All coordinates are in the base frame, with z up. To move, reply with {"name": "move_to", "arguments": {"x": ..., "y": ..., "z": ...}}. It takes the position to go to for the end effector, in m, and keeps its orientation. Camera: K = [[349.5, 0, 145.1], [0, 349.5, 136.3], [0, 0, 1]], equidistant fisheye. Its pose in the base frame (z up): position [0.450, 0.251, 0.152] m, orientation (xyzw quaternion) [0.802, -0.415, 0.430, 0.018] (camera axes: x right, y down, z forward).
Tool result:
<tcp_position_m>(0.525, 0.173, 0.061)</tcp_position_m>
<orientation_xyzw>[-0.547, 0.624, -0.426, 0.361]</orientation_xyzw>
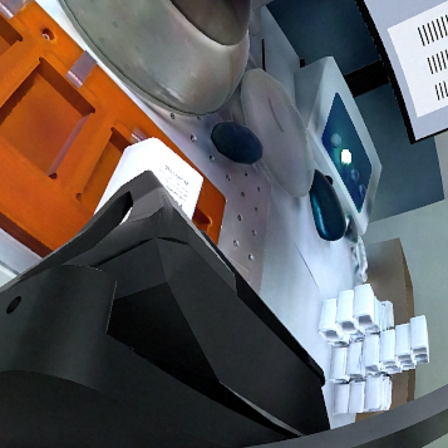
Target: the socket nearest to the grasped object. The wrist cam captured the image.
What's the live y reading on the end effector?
0.173 m
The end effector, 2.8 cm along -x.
{"name": "move_to", "arguments": {"x": 0.497, "y": 0.173, "z": 0.061}}
